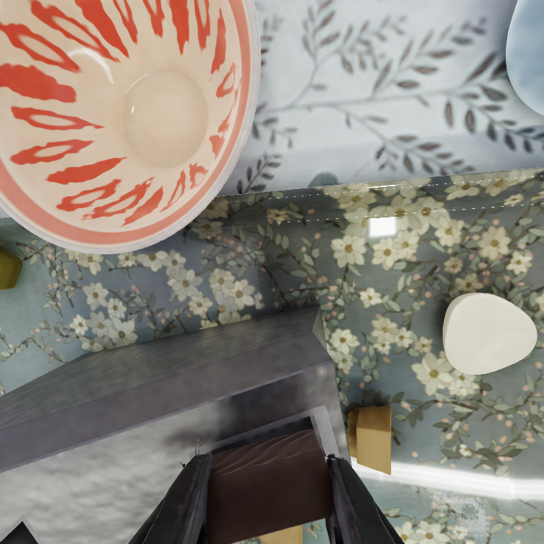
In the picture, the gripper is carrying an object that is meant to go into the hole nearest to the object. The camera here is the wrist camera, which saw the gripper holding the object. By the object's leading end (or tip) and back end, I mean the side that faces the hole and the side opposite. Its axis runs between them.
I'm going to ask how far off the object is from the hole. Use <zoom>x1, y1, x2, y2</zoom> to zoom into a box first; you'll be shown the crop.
<zoom>160, 334, 370, 544</zoom>
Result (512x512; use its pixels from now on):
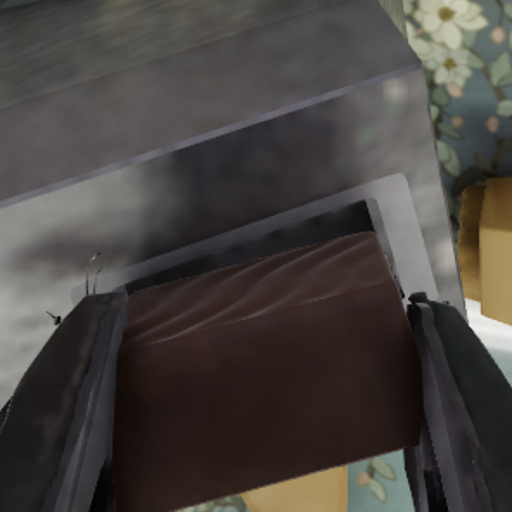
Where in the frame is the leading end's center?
(266, 317)
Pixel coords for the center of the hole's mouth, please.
(261, 295)
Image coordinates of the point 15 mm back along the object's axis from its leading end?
(265, 373)
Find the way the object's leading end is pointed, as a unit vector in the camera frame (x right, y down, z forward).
[0.00, 0.16, 0.99]
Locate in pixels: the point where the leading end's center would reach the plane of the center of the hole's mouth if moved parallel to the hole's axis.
(258, 285)
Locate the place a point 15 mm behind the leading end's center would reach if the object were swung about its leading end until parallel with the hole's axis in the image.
(295, 430)
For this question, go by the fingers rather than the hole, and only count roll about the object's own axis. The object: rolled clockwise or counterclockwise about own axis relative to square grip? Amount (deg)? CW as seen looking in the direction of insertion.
16 degrees counterclockwise
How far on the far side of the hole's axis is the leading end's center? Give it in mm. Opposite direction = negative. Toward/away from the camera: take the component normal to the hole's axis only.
-1.9
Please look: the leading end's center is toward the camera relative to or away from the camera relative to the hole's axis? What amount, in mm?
1.9 mm toward
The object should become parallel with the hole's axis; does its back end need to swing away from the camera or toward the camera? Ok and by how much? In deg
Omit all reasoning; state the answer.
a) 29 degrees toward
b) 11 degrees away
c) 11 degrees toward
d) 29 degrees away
d
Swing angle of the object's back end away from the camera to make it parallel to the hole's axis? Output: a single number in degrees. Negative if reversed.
29
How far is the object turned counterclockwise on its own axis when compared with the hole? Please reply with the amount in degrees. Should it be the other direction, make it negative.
-2
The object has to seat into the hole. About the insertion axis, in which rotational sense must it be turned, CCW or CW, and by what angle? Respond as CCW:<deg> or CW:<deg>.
CCW:2
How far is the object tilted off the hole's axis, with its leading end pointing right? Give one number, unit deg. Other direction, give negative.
6
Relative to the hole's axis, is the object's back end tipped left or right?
Left
